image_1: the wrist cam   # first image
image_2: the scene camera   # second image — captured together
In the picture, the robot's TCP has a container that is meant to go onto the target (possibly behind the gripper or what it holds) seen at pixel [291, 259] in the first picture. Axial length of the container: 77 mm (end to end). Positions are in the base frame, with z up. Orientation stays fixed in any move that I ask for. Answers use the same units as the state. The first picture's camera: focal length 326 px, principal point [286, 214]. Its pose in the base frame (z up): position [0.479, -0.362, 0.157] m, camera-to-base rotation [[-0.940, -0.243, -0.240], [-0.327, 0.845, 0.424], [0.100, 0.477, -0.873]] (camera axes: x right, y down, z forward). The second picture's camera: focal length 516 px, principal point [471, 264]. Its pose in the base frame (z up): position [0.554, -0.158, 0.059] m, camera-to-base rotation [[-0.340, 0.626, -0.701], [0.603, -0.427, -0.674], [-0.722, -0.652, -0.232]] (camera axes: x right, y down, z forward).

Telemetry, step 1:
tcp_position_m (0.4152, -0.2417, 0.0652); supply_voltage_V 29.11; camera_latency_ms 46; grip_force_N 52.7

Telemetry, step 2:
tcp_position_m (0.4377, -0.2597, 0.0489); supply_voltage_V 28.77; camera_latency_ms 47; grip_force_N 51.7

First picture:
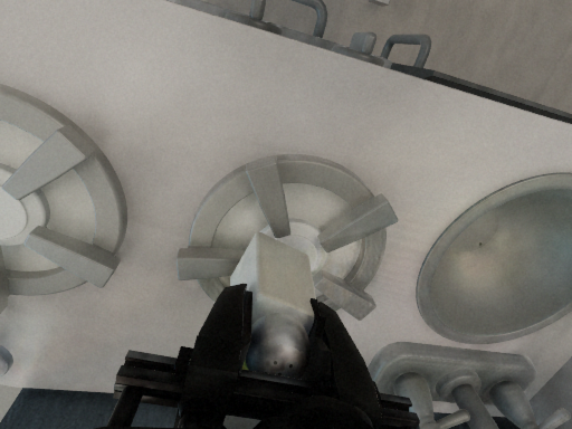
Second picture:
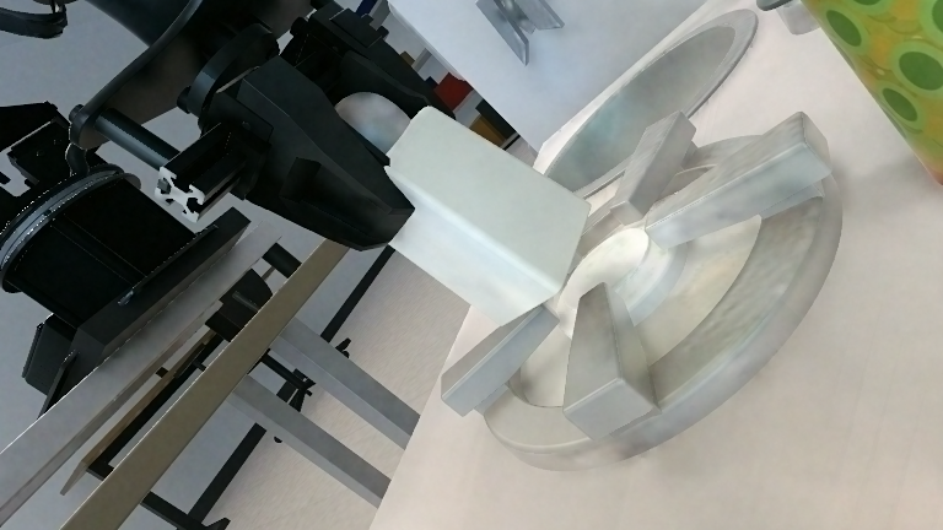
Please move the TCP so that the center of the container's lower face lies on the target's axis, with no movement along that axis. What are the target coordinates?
(0.4208, -0.2561, 0.0489)
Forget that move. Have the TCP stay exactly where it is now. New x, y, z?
(0.4377, -0.2597, 0.0489)
